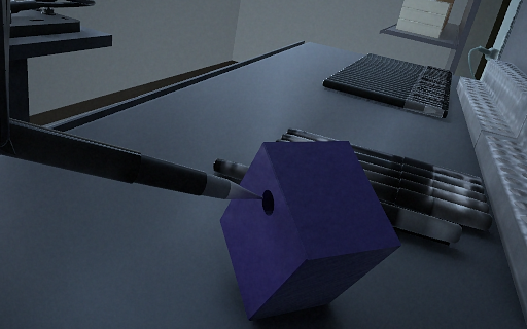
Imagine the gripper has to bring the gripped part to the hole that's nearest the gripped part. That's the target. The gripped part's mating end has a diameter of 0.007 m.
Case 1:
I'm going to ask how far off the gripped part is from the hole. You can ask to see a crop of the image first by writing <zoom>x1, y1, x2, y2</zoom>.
<zoom>180, 150, 290, 260</zoom>
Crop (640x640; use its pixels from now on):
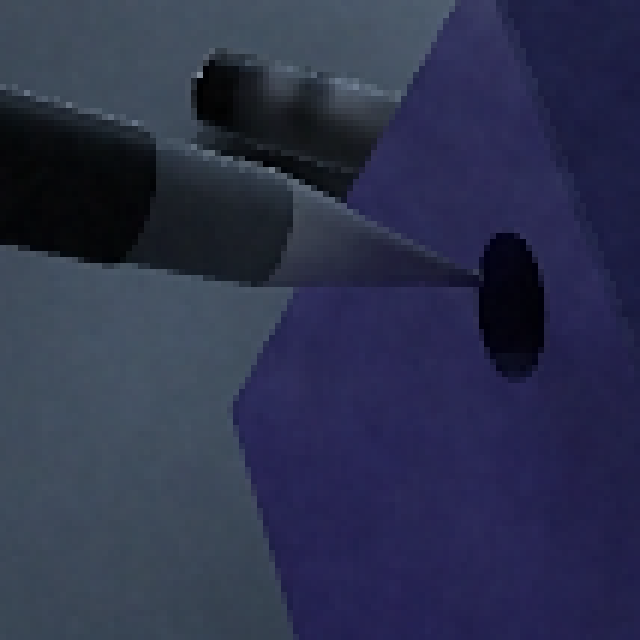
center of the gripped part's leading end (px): (481, 281)
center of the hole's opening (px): (510, 306)
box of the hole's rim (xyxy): [476, 231, 546, 381]
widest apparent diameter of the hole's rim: 151 px
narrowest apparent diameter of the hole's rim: 69 px
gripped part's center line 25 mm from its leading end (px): (107, 191)
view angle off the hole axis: 63°
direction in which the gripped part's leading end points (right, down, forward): [0.83, 0.24, 0.50]
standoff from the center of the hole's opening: 0 mm
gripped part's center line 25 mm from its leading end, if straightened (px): (85, 313)
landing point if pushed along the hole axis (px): (486, 281)

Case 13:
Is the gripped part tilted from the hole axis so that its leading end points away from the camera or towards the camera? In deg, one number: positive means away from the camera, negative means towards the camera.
+5

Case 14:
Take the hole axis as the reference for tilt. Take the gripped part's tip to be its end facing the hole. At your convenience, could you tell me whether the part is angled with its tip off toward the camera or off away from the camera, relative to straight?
Away

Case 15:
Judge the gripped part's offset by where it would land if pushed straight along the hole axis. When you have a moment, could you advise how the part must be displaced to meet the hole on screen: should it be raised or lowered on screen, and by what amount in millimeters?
Lowered, 2 mm

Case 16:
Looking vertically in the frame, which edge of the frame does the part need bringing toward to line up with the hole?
The bottom edge

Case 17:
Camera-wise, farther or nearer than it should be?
Farther

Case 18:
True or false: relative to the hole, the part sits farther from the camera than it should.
True
